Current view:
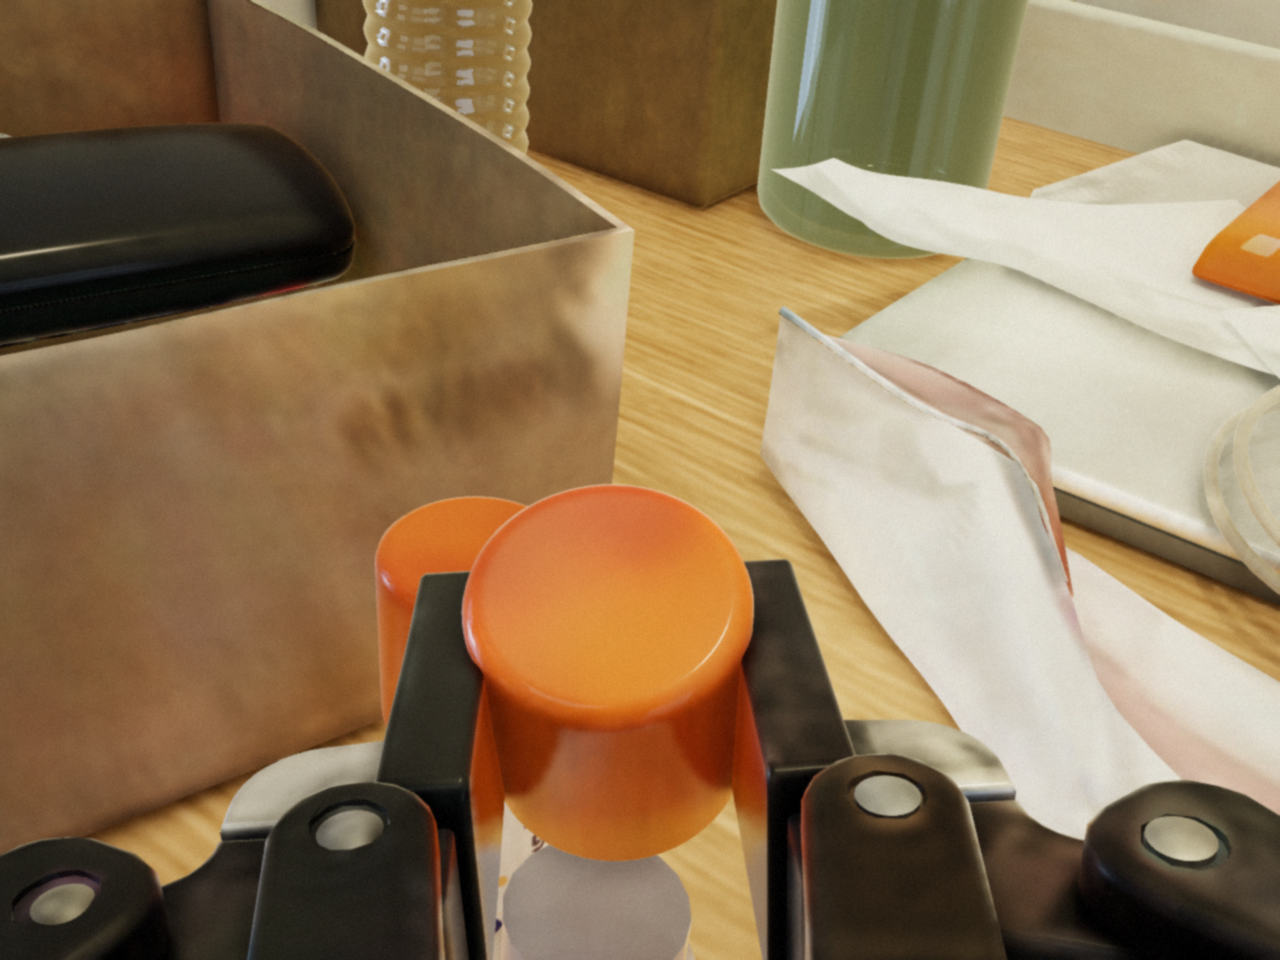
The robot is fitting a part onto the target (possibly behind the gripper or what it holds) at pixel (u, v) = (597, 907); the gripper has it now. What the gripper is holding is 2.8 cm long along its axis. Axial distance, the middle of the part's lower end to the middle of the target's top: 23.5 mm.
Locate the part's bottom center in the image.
[617, 741]
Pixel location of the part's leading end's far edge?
[623, 634]
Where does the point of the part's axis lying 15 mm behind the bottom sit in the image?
[613, 666]
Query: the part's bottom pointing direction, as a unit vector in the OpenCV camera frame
[0.01, 0.63, 0.78]
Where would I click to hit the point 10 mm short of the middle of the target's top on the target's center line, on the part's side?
[601, 846]
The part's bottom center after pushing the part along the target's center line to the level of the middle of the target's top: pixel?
[605, 892]
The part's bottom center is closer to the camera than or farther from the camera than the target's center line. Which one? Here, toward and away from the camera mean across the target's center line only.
farther
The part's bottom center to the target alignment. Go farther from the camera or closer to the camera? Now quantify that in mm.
2 mm closer
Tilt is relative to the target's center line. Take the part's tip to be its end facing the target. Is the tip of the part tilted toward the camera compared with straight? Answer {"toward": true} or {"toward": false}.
{"toward": false}
